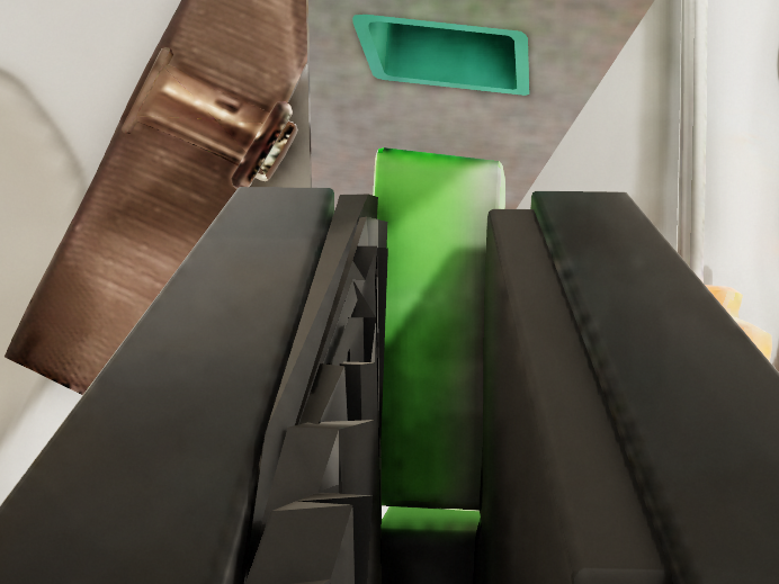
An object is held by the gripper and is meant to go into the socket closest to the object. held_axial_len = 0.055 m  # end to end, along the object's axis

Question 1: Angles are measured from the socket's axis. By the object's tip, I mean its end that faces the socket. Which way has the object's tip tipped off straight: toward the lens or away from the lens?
Toward the lens, by 4°.

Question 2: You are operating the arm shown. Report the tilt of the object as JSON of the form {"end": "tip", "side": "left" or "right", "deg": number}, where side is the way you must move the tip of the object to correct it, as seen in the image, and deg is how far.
{"end": "tip", "side": "right", "deg": 2}
